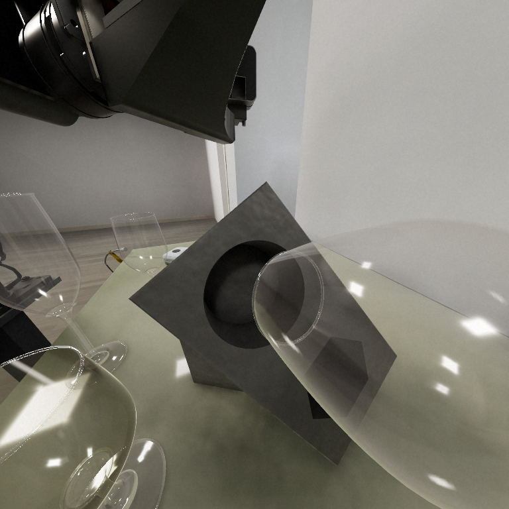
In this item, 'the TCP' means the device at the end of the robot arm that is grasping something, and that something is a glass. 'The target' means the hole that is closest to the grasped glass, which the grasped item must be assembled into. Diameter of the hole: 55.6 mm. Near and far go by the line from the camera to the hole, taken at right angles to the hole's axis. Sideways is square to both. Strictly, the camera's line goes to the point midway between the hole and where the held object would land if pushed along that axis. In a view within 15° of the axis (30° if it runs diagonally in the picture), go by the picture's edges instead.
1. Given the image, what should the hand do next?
Tilt the glass's rear end 6° toward the bottom of the picture and 7° to the near side, pivoting on its leading end. Shift the glass 6.2 mm toward the bottom of the picture and 11.9 mm to the near side. Then guide it straight in.
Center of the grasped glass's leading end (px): [291, 296]
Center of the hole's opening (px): [259, 293]
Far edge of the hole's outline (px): [299, 313]
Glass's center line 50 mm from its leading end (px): [451, 340]
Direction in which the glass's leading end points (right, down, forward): [-0.49, 0.04, 0.87]
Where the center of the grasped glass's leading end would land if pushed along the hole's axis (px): [282, 292]
